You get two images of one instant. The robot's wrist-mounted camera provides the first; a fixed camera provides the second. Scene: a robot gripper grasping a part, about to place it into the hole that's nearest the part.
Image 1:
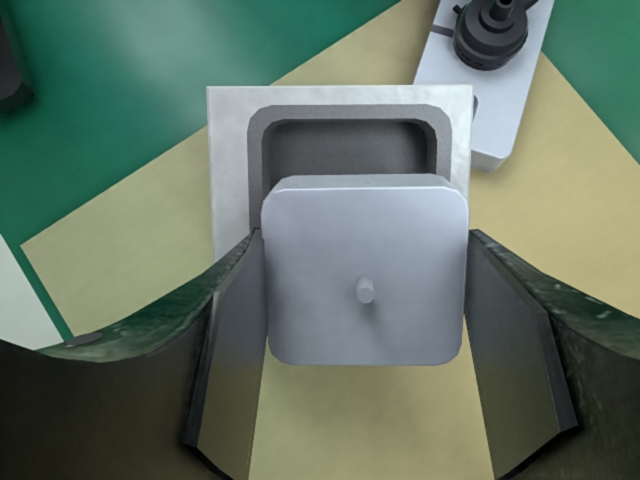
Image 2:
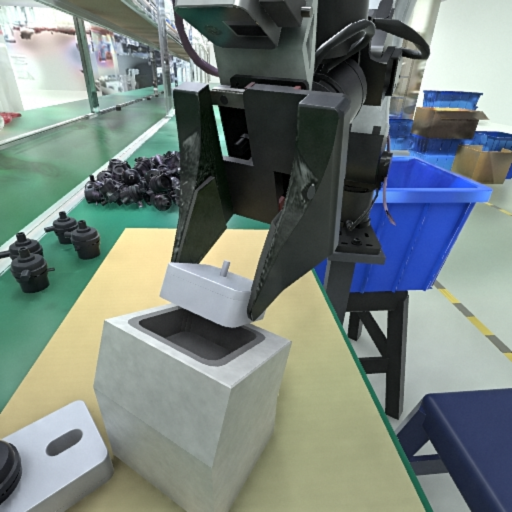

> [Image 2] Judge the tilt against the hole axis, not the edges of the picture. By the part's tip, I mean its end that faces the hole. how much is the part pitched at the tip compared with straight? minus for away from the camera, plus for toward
+5°
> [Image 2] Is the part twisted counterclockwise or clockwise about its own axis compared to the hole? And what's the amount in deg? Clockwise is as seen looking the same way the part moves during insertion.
counterclockwise, 1°
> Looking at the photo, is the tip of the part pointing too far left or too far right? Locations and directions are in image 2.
It's pointing too far left.
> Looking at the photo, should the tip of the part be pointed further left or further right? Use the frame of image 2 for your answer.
It should be pointed further right.
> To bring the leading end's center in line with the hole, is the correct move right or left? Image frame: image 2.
left
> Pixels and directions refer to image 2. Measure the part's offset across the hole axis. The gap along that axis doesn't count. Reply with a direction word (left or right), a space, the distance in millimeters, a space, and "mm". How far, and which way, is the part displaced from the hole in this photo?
right 5.0 mm
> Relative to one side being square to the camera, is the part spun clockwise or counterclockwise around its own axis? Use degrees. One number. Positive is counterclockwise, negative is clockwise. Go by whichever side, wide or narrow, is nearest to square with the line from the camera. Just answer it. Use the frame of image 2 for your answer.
-29
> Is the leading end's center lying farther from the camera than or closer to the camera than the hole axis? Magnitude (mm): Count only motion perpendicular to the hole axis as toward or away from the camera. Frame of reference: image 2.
farther, 16.0 mm
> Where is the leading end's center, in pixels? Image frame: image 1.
(361, 257)
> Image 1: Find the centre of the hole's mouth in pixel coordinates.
(348, 202)
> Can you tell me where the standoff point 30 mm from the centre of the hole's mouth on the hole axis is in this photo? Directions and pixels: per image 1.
(350, 213)
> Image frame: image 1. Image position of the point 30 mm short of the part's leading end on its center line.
(365, 294)
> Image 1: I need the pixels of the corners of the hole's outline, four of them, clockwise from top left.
(260, 119), (438, 118), (432, 281), (264, 280)
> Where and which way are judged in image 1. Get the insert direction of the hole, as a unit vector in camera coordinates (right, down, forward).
[0.04, -0.18, 0.98]
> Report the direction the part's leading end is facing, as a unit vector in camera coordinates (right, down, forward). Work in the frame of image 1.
[0.05, -0.28, 0.96]
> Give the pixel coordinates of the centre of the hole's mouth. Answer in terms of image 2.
(200, 329)
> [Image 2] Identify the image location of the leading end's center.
(213, 307)
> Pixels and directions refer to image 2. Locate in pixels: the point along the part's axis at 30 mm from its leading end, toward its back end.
(226, 262)
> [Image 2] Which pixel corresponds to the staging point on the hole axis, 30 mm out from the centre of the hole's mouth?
(210, 281)
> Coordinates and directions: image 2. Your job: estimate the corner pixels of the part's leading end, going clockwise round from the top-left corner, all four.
(154, 294), (202, 291), (266, 317), (229, 329)
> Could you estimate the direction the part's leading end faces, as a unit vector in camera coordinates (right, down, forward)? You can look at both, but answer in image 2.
[-0.28, 0.96, 0.07]
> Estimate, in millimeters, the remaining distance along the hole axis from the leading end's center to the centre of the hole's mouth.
9.6 mm
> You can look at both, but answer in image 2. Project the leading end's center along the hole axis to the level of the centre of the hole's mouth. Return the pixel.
(210, 320)
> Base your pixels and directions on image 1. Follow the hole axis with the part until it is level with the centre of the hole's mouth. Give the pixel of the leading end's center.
(360, 251)
